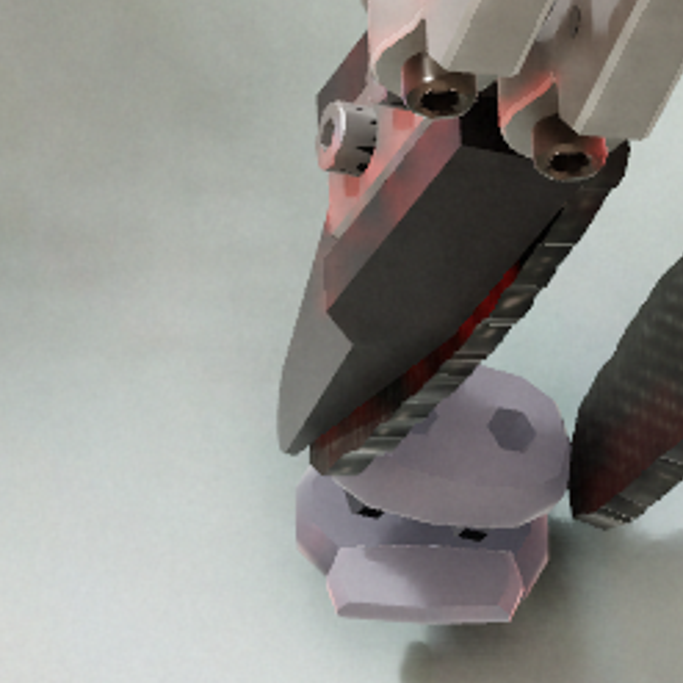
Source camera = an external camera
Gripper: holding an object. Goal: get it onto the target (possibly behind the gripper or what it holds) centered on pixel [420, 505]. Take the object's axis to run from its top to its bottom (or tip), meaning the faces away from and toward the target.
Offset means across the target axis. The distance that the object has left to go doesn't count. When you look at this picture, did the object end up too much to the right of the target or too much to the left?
right

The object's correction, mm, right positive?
-1 mm

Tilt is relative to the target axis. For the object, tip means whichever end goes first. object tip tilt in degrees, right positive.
-24.8

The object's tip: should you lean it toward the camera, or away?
away
